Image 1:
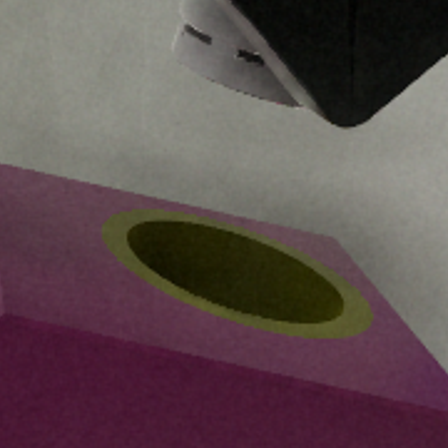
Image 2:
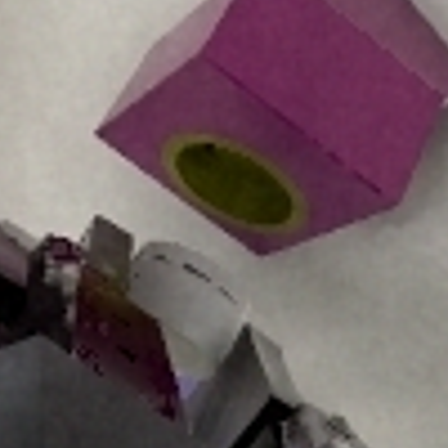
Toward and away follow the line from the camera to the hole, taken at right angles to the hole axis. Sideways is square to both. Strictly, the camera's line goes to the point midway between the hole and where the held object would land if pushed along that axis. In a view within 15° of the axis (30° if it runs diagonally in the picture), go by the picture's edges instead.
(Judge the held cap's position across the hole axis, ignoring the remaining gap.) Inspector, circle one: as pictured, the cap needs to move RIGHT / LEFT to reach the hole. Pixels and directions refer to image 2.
Left
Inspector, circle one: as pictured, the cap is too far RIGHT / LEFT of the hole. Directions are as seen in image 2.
Right
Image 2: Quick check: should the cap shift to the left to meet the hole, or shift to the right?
It should shift to the left.
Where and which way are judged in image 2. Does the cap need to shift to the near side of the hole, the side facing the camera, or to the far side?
far
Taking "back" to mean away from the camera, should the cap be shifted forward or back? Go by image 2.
back
